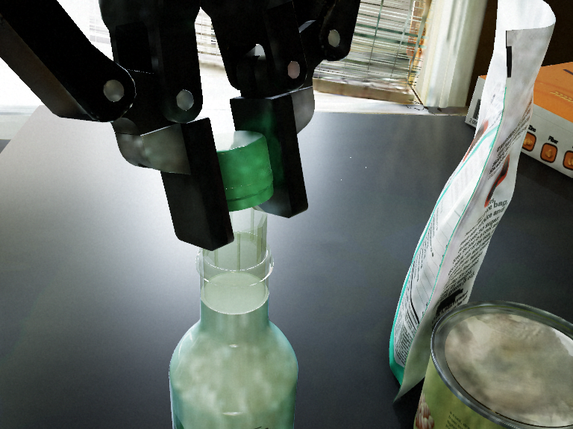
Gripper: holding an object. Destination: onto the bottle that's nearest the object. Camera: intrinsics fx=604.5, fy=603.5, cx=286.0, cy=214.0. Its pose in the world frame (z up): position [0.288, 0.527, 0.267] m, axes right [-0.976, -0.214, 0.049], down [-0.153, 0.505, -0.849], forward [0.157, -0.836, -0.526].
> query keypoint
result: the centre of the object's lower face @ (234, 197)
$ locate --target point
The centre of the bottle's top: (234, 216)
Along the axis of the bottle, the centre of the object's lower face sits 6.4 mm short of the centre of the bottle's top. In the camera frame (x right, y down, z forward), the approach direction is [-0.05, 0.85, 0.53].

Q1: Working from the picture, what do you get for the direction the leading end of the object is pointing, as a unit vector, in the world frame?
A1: [-0.21, 0.13, -0.97]

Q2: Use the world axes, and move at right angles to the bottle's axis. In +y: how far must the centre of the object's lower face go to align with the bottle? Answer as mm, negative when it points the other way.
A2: 0

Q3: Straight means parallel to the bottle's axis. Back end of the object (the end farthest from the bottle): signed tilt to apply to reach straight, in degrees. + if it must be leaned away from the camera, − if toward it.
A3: -10.9°

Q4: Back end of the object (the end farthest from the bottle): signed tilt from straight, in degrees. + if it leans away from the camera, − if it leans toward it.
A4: 10.9°

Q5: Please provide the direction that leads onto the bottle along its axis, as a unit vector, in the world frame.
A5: [0.00, 0.00, -1.00]

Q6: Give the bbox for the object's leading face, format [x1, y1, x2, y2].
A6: [194, 183, 273, 213]

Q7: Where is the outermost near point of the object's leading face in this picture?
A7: (232, 212)

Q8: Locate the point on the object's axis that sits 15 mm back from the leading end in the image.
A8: (226, 151)

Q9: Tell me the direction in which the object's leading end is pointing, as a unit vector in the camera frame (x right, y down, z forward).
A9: [0.13, 0.92, 0.37]

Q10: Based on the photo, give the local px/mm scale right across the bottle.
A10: 3.2

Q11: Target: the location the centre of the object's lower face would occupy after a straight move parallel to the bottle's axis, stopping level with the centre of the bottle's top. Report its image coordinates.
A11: (234, 215)

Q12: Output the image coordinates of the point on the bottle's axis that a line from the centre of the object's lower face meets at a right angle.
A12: (235, 198)
